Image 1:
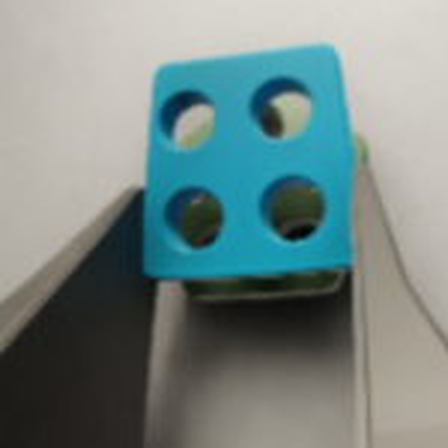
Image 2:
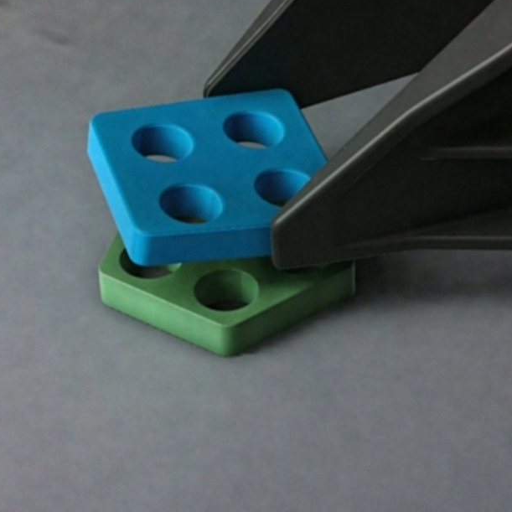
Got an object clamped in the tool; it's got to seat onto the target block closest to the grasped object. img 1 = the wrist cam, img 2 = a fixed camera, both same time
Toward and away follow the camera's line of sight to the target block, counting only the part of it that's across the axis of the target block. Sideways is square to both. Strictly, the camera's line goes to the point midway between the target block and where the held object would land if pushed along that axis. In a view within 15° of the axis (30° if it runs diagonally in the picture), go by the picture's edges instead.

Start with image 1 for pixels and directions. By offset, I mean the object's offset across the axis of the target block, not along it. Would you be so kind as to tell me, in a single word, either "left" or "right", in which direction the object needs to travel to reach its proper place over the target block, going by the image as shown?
left
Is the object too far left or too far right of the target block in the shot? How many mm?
Right, 2.3 mm
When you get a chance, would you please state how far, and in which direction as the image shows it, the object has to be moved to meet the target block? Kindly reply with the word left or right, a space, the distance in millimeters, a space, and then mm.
left 2.3 mm
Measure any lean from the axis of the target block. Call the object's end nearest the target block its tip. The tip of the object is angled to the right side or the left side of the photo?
It is angled to the right side.
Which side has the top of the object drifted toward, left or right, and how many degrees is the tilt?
Left, 7°
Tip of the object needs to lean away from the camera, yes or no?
No
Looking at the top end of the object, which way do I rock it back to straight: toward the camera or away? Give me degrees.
Away from the camera, 5°
